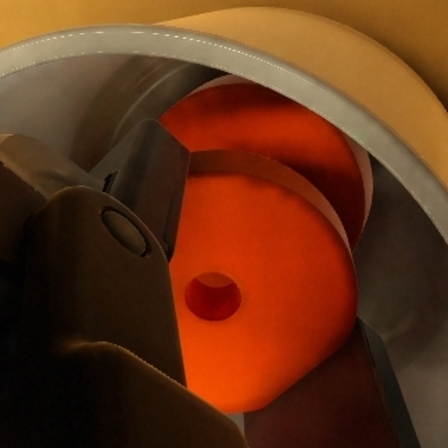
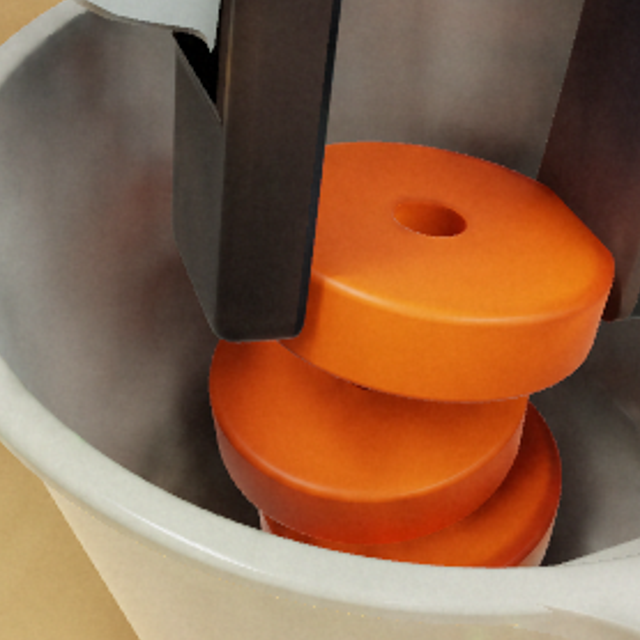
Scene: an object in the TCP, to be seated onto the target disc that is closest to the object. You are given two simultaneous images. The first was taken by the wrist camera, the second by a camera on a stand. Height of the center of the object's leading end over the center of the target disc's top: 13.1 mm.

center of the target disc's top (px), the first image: [244, 200]
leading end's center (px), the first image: [222, 268]
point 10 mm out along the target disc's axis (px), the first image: [226, 224]
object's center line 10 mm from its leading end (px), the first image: [220, 302]
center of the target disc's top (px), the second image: [374, 365]
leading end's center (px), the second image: [424, 300]
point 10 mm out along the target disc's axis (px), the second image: [374, 305]
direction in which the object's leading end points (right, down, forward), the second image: [-0.26, 0.81, 0.53]
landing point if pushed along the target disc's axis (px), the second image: [419, 379]
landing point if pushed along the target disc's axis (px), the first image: [246, 234]
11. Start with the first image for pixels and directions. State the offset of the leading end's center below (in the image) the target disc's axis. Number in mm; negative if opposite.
6
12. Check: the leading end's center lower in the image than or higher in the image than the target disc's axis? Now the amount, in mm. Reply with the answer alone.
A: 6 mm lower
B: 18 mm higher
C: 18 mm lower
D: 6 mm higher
A
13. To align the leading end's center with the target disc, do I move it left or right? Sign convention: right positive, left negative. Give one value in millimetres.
0
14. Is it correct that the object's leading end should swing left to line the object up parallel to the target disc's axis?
no
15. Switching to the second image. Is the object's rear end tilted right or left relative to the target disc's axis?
right
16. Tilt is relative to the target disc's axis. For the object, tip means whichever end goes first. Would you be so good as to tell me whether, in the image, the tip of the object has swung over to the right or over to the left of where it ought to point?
It has swung 7° over to the left.
